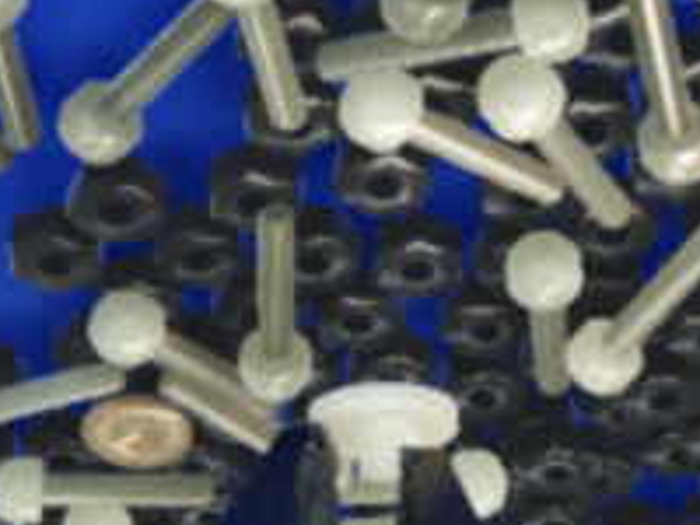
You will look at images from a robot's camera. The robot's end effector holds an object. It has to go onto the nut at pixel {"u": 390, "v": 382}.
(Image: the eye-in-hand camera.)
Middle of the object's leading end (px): (382, 411)
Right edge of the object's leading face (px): (457, 409)
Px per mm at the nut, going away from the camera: 6.8
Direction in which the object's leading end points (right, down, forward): [-0.03, -0.89, 0.46]
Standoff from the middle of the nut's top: 17 mm
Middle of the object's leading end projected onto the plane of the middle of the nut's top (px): (383, 249)
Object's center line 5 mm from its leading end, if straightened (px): (381, 465)

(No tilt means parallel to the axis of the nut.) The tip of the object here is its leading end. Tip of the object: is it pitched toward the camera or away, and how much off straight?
Toward, 15°

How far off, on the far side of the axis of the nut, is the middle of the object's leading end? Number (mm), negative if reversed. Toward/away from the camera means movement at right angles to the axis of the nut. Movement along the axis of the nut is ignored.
-18
